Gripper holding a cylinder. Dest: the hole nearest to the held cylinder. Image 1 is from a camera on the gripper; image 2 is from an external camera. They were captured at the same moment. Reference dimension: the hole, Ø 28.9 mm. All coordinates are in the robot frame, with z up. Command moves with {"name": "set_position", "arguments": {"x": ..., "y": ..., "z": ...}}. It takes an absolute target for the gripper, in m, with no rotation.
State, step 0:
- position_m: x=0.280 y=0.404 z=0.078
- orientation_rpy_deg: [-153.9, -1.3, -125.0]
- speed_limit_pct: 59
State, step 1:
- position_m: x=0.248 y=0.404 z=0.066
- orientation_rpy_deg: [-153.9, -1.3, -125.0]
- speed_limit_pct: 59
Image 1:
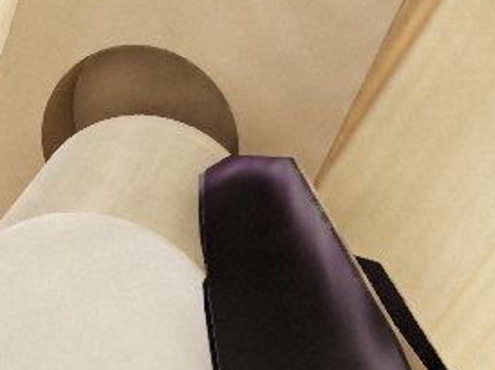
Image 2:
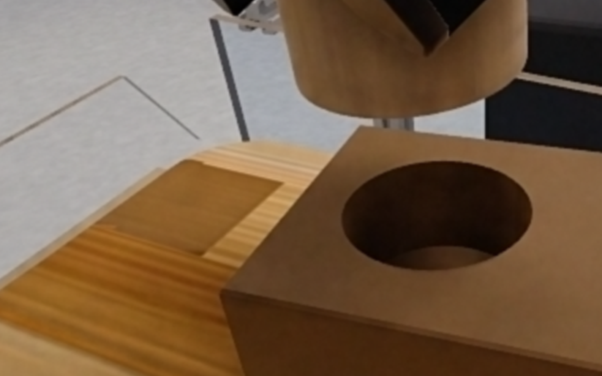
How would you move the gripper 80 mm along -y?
{"name": "set_position", "arguments": {"x": 0.248, "y": 0.324, "z": 0.066}}
